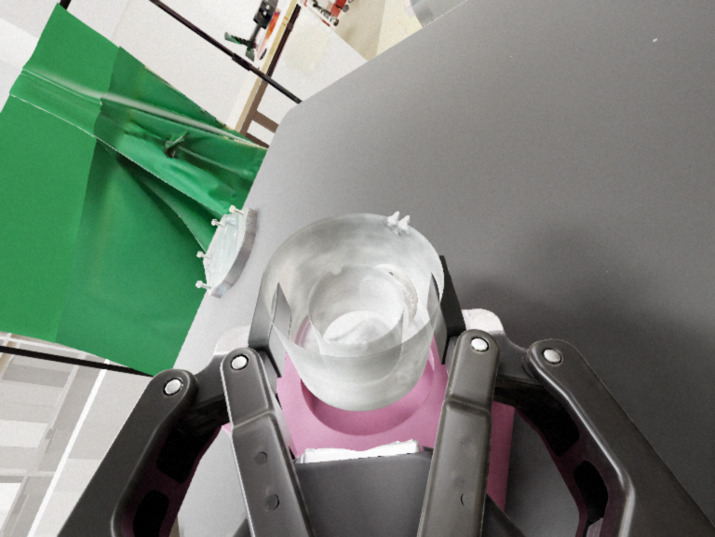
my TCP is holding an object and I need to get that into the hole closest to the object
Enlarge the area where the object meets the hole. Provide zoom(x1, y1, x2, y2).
zoom(190, 220, 480, 510)
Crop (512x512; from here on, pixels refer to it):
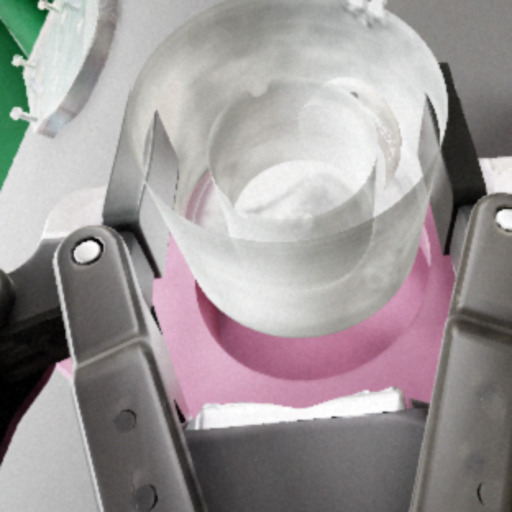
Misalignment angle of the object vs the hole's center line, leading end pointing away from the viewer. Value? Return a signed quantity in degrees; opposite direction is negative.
7
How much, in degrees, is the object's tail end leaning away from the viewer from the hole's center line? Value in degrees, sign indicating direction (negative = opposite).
-7
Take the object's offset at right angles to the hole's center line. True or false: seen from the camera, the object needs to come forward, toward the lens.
True
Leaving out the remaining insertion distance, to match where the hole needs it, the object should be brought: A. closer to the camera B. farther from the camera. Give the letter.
A
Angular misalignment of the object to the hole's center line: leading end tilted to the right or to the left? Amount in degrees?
left, 6°
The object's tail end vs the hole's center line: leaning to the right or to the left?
right
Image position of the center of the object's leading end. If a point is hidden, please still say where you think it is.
[301, 220]
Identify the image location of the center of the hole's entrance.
[309, 255]
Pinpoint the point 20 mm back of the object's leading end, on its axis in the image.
[296, 177]
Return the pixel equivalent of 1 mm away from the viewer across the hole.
3.6
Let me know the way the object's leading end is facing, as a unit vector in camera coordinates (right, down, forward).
[0.07, 0.64, 0.76]
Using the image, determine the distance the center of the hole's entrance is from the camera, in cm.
15.8 cm
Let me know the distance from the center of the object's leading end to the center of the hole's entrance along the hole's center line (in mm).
7 mm
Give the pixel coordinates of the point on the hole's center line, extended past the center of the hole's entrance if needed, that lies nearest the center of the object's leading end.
[303, 241]
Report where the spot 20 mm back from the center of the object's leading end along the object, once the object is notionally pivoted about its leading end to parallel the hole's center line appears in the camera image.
[283, 171]
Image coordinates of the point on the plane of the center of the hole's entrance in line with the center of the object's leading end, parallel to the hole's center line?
[306, 234]
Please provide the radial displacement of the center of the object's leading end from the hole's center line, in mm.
6 mm
